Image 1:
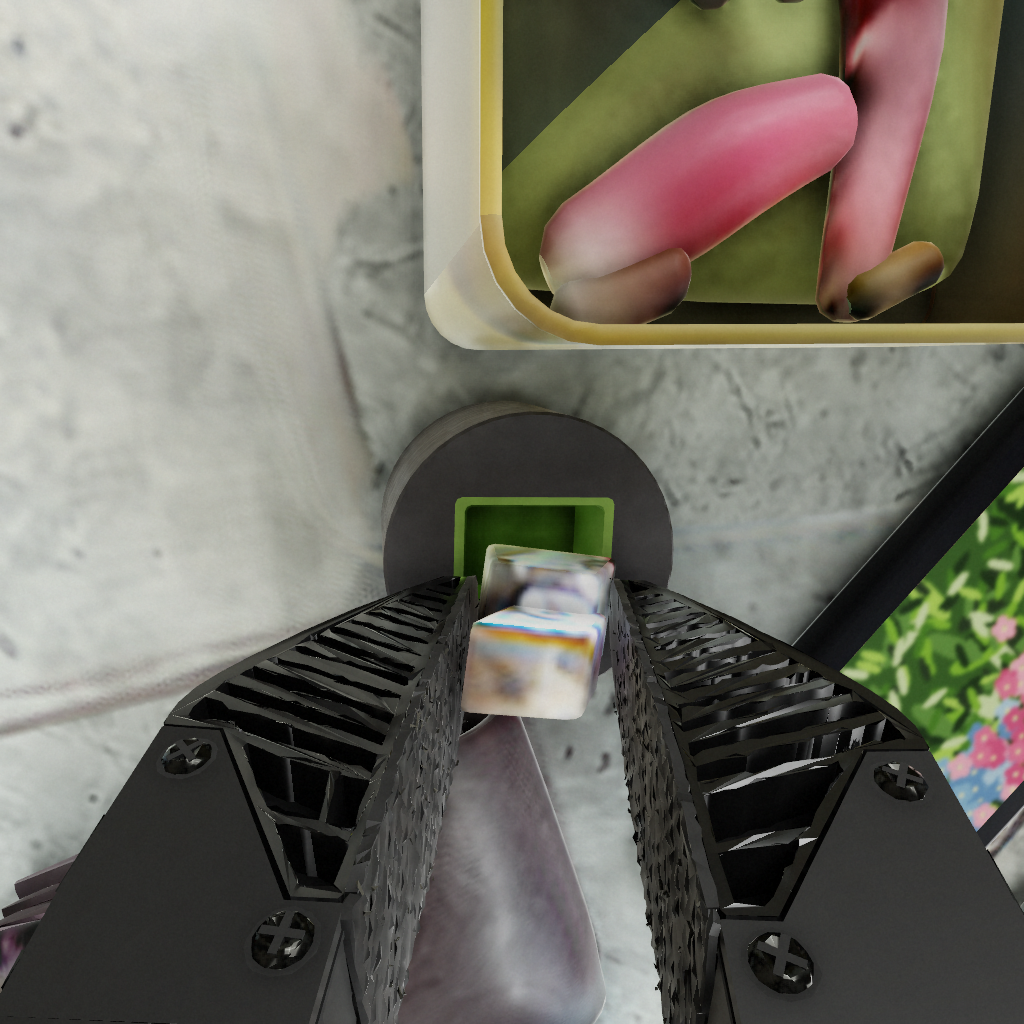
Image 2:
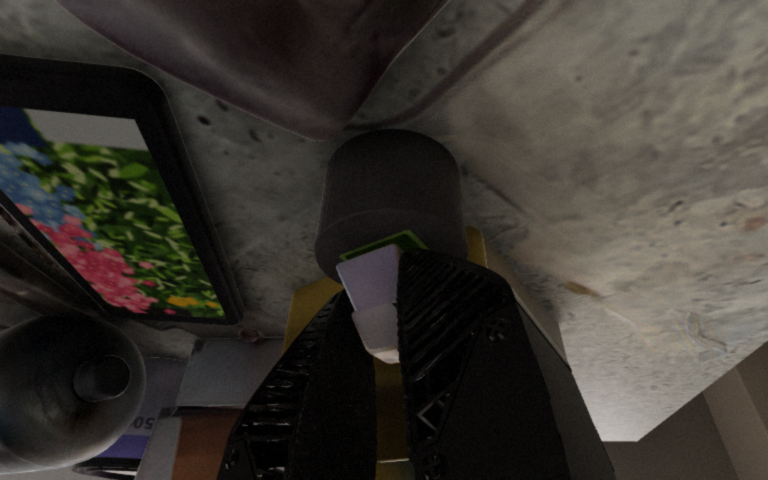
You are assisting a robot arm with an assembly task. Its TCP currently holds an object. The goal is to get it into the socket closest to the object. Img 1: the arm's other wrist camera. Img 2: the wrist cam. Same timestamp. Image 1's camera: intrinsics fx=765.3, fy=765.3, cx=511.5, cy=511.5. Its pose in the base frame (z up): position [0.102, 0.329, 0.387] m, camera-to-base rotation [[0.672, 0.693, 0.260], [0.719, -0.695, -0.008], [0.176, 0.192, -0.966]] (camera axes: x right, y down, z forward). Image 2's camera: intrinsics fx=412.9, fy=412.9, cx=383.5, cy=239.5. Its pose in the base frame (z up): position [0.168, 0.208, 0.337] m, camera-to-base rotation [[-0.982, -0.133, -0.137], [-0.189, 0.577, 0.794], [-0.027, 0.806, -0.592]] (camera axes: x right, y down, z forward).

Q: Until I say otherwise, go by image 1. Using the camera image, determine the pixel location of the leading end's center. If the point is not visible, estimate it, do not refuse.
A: (544, 600)
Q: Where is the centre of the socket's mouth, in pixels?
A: (533, 561)
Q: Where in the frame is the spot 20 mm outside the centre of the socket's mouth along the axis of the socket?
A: (560, 594)
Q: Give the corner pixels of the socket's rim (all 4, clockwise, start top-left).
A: (465, 505), (605, 505), (598, 613), (462, 617)
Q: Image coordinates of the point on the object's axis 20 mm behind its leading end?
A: (562, 631)
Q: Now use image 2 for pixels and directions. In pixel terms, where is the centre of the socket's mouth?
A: (390, 259)
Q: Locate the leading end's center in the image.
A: (378, 264)
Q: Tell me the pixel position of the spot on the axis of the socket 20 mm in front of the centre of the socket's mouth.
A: (389, 312)
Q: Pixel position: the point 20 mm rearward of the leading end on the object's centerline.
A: (383, 320)
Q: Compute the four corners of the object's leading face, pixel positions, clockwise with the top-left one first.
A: (334, 263), (396, 240), (419, 265), (362, 285)
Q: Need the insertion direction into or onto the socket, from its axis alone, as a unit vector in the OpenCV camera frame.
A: [0.03, -0.81, 0.59]
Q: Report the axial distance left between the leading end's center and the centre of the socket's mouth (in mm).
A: 5
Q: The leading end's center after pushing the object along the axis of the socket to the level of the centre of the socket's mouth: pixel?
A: (378, 252)
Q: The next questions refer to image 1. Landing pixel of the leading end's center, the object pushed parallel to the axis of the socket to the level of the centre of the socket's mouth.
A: (538, 592)
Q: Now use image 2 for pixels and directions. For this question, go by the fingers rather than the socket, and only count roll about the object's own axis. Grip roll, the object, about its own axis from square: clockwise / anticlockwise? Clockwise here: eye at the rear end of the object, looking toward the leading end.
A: Clockwise
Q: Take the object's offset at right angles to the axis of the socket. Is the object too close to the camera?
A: Yes.
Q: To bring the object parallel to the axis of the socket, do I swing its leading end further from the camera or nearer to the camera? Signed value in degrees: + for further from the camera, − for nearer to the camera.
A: +1
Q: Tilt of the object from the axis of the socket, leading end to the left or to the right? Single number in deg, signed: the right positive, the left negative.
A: -7
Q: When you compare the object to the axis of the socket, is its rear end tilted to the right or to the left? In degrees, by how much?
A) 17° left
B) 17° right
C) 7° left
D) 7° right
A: D
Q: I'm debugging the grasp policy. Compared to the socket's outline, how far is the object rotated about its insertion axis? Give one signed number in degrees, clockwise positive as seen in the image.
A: 6°
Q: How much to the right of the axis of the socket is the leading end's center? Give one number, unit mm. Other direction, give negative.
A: -4
